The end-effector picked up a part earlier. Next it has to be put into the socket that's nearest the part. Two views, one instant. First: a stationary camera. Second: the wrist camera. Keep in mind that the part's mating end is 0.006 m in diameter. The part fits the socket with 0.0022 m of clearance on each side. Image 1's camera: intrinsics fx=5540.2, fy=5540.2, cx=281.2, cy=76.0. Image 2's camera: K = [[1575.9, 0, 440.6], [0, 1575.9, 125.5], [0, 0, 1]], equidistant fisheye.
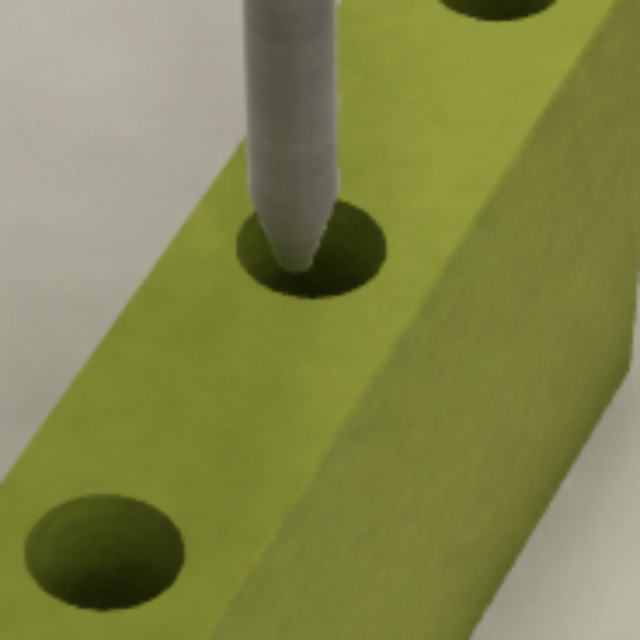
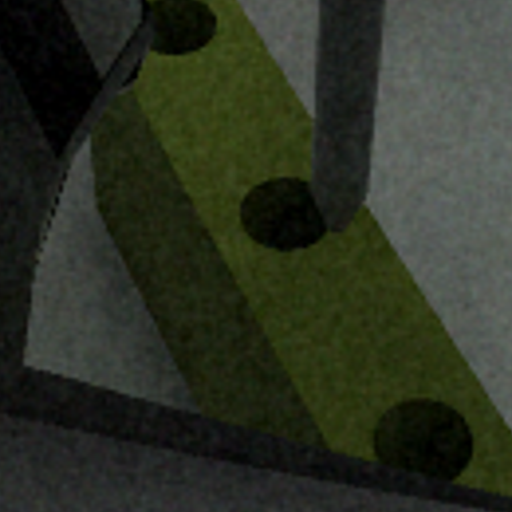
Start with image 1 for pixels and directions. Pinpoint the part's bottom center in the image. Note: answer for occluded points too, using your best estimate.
(295, 264)
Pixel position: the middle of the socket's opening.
(311, 246)
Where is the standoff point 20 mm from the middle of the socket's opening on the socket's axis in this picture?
(320, 23)
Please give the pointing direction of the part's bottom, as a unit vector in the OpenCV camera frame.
[0.02, 0.74, 0.67]
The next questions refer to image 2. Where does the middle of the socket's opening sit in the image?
(285, 213)
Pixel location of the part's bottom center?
(336, 226)
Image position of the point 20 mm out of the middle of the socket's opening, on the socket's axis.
(290, 93)
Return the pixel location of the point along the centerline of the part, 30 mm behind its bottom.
(349, 40)
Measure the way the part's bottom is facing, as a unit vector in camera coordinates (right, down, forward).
[-0.09, 0.62, 0.78]
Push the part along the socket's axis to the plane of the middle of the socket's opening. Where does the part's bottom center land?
(334, 258)
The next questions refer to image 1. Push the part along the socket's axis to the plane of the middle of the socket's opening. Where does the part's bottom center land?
(293, 326)
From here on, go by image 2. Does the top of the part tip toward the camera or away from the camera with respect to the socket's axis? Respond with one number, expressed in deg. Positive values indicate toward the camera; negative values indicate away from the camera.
3
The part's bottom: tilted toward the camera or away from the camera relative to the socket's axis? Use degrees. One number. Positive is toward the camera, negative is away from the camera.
-3
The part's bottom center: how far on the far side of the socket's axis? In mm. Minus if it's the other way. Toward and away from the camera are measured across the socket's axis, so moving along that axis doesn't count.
-5.7
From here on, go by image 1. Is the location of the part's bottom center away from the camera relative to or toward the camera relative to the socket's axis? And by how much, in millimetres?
toward, 7.9 mm
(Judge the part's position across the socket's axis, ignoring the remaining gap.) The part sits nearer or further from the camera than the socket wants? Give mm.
Nearer, 7.9 mm.
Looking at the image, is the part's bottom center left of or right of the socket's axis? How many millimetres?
left, 1.0 mm
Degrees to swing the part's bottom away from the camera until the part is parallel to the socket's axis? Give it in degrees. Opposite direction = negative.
-1
